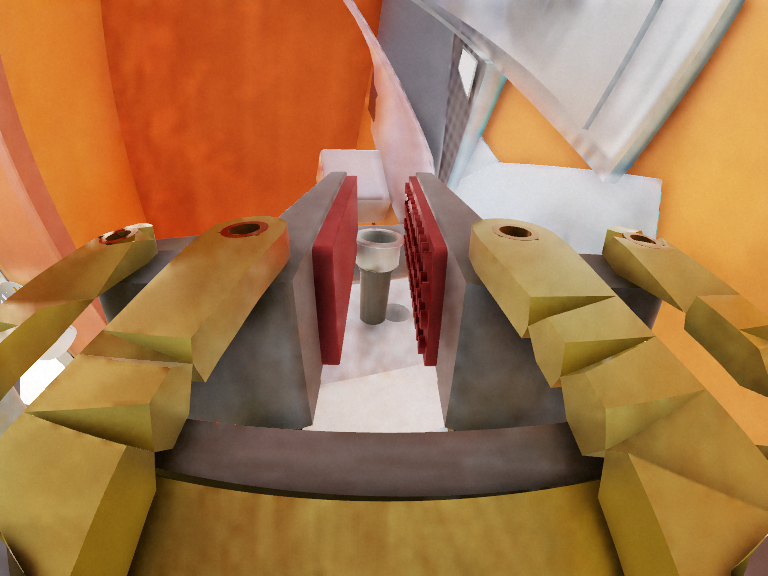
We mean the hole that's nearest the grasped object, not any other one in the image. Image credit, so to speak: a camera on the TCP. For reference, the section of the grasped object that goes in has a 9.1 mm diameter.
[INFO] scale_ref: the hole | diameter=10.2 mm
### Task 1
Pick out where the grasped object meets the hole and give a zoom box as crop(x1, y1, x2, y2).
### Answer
crop(270, 200, 430, 360)
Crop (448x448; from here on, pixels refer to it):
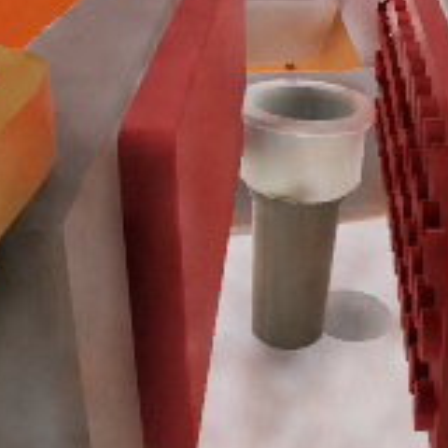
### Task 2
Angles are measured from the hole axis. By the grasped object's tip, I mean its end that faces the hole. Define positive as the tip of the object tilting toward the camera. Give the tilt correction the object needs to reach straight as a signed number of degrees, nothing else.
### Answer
-7
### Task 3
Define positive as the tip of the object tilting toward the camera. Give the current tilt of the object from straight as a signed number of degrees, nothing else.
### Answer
7
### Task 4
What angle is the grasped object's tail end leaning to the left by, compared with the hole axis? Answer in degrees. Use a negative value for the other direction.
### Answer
2
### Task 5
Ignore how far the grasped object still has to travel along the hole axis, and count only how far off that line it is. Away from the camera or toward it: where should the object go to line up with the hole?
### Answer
Away from it
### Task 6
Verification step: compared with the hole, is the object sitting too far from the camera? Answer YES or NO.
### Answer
NO
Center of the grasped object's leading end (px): [286, 333]
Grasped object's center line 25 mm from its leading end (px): [303, 124]
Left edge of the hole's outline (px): [307, 308]
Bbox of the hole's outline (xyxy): [307, 289, 392, 341]
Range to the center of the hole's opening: 12.6 cm
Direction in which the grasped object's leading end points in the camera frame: [-0.08, 0.89, 0.45]
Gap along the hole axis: 1.1 mm
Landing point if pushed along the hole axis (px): [285, 340]
